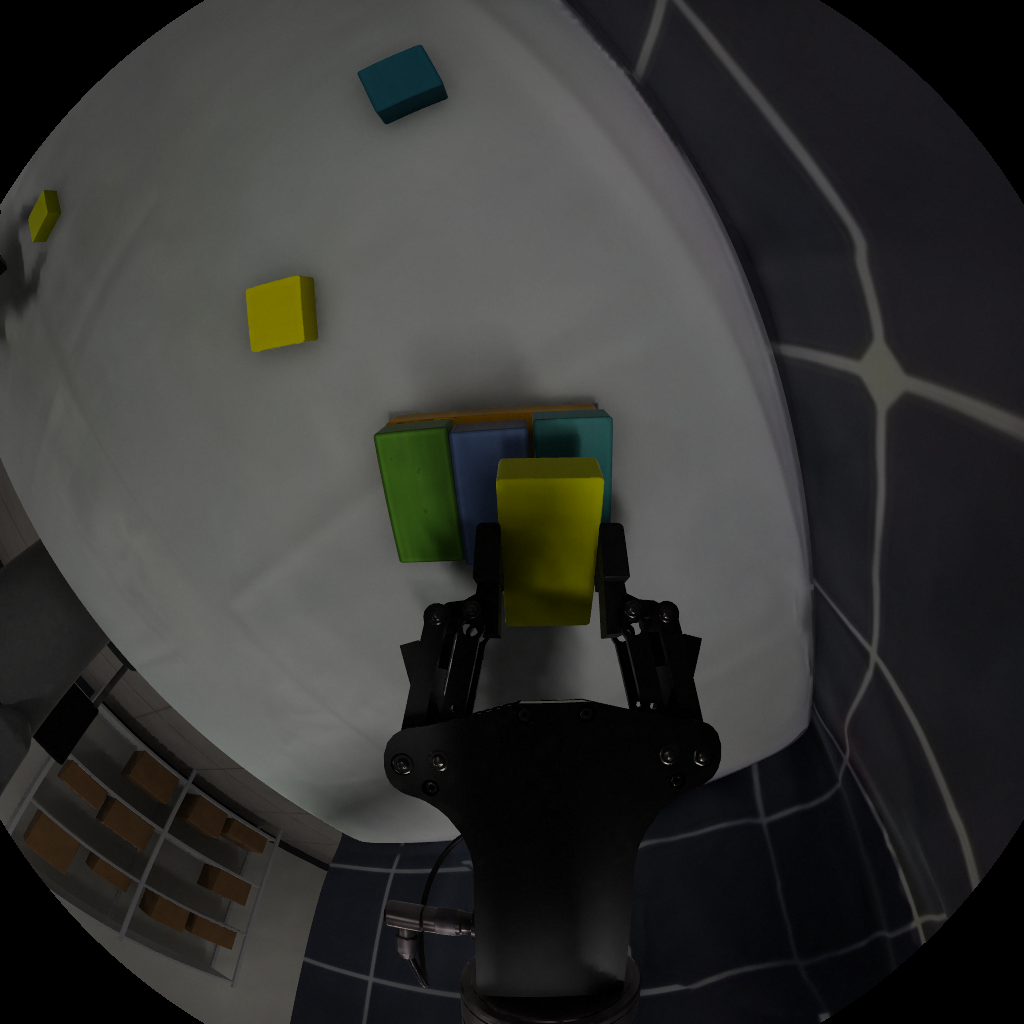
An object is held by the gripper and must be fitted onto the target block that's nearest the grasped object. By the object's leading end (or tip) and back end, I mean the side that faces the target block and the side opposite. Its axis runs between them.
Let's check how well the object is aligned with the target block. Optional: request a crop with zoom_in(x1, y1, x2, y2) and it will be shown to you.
zoom_in(380, 390, 650, 660)
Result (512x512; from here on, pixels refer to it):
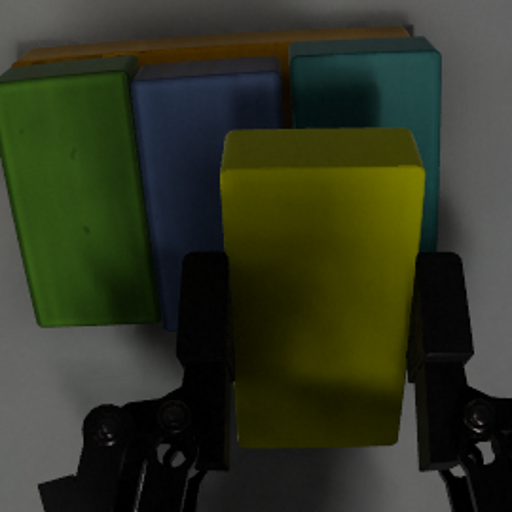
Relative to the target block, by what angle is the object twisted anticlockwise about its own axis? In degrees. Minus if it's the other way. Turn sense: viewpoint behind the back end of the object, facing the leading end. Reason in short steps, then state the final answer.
Across its leading end, its midline runs from [233, 280] to [401, 277]
Matched to the target block, that would run from [234, 282] to [401, 275]
So it's rolled about 2° clockwise
So: -2
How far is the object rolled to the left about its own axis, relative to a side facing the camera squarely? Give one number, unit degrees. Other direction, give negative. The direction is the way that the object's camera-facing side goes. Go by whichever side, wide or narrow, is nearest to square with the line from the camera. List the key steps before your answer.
Across its leading end, its midline runs from [233, 280] to [401, 277]
Square to the camera, that would run from [234, 284] to [402, 273]
So it's rolled about 4° to the right
So: -4
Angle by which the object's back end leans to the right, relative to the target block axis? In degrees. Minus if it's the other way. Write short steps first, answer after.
Leading end at [318, 278]
10 mm back along its center line: [320, 312]
If it were straight, that would be at [321, 307]
The difference has a component of 0.9 px to the left
At about 5.84 px/mm, that's 0.9 / 5.84 = 0.2 mm
Its back end leans asin(0.2 / 10) = 1° that way, so its leading end points to the right
So: -1
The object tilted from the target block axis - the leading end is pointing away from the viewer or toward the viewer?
Toward
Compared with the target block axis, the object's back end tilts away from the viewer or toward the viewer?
Away
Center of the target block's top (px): [217, 212]
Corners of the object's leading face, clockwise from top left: [224, 128], [412, 126], [390, 396], [241, 398]
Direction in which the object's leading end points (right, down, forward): [0.03, -0.53, 0.85]
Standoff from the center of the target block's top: 28.0 mm
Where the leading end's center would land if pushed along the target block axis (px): [310, 214]
